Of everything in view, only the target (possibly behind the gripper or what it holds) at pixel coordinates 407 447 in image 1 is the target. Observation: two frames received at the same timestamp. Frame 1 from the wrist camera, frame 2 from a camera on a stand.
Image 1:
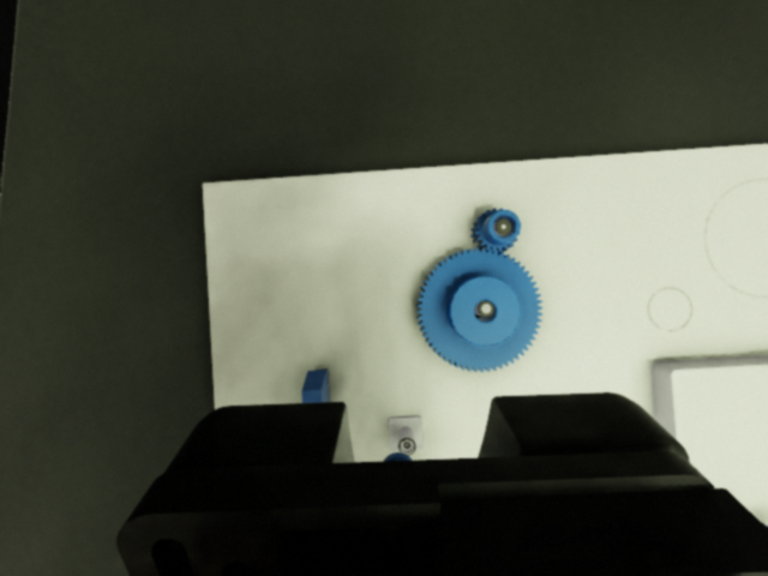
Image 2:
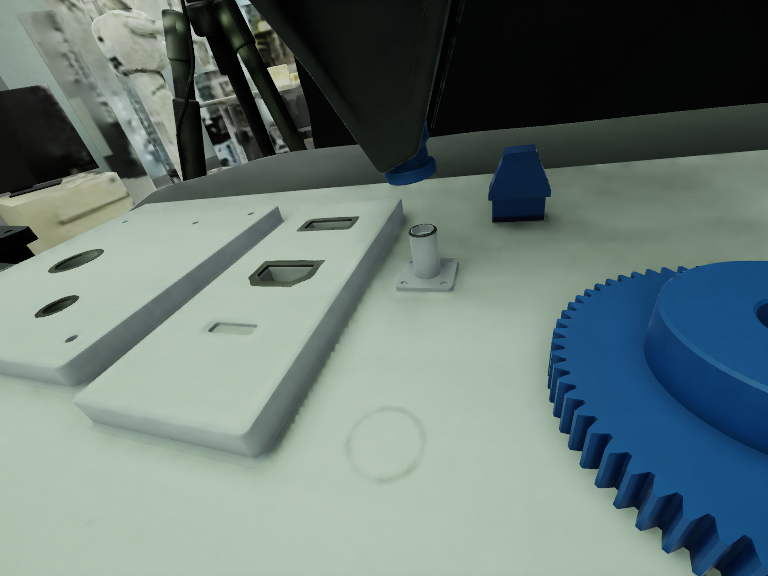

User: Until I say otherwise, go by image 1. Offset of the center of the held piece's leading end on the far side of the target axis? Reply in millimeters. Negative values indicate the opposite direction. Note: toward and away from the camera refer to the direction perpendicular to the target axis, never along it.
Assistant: 2
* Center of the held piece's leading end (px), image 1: (398, 468)
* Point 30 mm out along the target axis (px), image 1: (411, 481)
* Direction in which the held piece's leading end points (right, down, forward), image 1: [-0.01, -0.05, 1.00]
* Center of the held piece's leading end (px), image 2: (411, 176)
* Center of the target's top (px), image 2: (422, 229)
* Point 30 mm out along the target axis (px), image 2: (408, 118)
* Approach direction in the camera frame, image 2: [0.18, 0.82, 0.54]
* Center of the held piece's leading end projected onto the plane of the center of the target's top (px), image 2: (417, 222)
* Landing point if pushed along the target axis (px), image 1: (397, 452)
